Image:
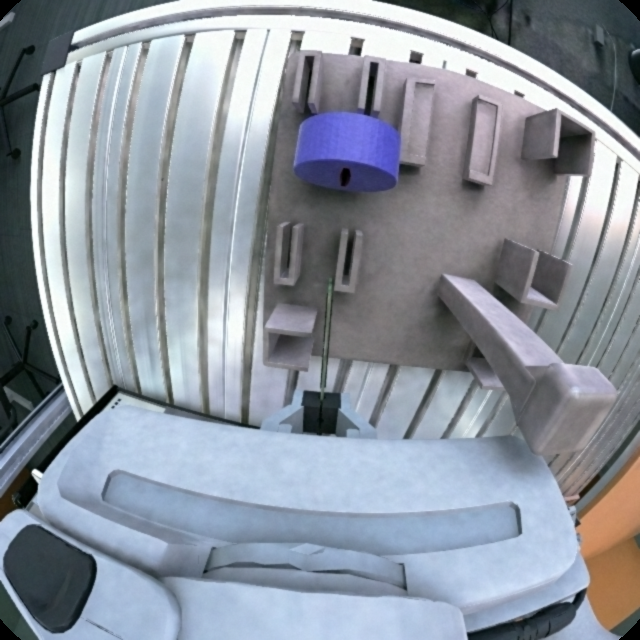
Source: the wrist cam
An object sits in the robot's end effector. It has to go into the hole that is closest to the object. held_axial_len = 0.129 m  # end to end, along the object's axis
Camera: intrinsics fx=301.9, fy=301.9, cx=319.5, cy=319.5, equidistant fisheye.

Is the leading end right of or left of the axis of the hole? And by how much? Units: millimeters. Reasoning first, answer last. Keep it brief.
Leading end at (330, 284), hole at (344, 178)
Gap along the axis ≈ 55.0 mm
Pushed straight in, it lands at (344, 177)
Its miss has a component of 0.8 px left
Scale that way ≈ 2.0 px/mm
Offset = 0.8 / 2.0 = 0.4 mm
Final answer: left, 0.4 mm
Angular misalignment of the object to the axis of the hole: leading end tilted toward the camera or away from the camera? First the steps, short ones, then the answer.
If it were straight, the object would be seen about 94° from end-on
It's seen about 104° from end-on
Its tail end leans 104 - 94 = 10° away from the camera, so its leading end points toward the camera
Final answer: toward
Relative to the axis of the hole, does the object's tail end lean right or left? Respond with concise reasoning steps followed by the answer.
Leading end at (330, 284)
50 mm back along its center line: (323, 372)
If it were straight, that would be at (317, 379)
The difference has a component of 5.2 px right
At about 1.84 px/mm, that's 5.2 / 1.84 = 2.8 mm
Its tail end leans asin(2.8 / 50) = 3° that way, so its leading end points left
Final answer: right
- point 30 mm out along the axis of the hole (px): (337, 235)
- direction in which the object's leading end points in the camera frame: [0.06, -0.93, -0.36]
